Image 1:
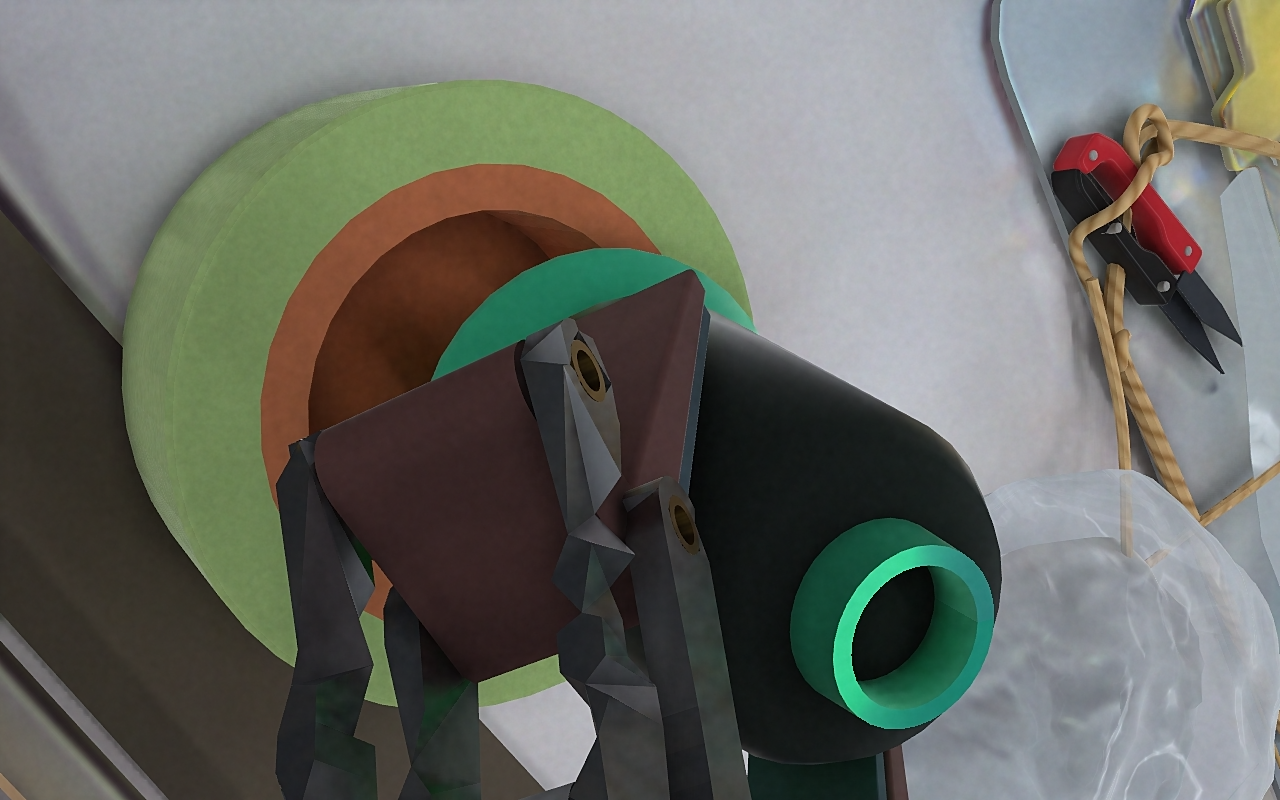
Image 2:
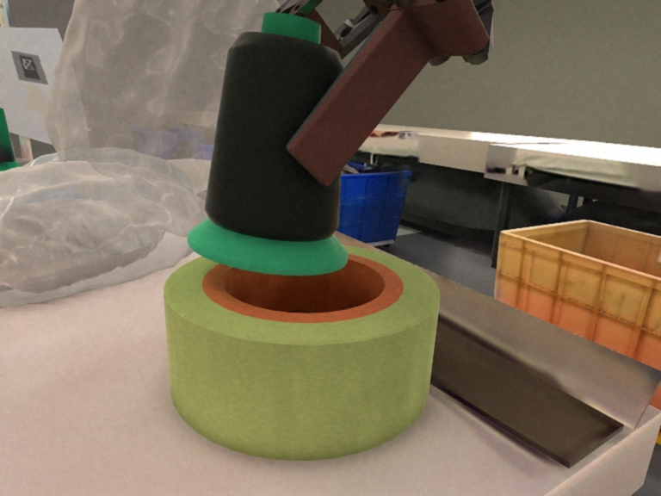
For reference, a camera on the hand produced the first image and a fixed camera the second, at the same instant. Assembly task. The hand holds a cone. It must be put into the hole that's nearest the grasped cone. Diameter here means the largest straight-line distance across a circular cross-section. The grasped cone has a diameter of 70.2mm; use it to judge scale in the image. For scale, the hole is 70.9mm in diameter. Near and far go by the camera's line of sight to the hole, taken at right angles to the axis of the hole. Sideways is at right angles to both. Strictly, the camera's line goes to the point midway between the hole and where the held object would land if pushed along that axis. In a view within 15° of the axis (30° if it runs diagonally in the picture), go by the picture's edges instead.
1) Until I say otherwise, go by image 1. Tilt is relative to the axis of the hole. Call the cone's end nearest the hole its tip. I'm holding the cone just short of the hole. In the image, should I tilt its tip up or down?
Down

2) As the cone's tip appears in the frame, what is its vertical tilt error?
Tip tilted up

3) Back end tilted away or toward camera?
toward

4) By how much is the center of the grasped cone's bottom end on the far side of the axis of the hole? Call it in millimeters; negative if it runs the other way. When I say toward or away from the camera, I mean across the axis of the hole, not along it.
17

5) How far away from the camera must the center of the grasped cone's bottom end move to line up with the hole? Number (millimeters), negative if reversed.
-17
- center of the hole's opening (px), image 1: (498, 406)
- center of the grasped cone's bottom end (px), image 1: (604, 441)
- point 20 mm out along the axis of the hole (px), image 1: (546, 426)
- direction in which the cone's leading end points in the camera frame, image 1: [-0.39, -0.21, 0.90]
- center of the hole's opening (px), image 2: (304, 278)
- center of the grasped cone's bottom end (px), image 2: (269, 247)
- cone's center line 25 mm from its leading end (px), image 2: (277, 191)
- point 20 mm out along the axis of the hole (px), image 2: (305, 234)
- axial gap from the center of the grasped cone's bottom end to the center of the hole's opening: 12 mm
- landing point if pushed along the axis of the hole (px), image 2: (269, 272)
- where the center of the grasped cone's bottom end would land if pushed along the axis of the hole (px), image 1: (575, 429)

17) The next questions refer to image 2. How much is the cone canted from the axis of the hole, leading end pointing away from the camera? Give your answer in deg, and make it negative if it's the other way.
-1
